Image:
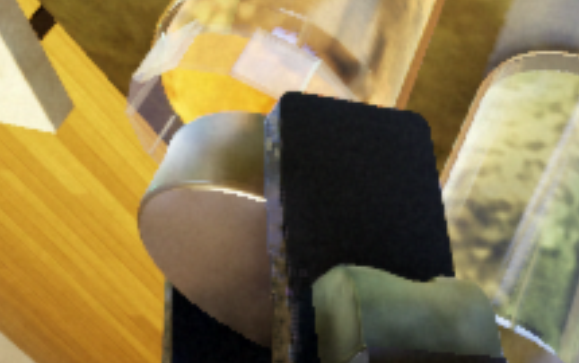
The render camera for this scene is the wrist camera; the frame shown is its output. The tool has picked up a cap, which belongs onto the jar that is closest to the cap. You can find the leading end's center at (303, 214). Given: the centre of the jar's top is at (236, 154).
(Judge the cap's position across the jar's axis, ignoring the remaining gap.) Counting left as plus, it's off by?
-13.5 mm
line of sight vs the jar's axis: 59°
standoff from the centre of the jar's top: 0.39 cm
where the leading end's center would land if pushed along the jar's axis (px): (313, 195)
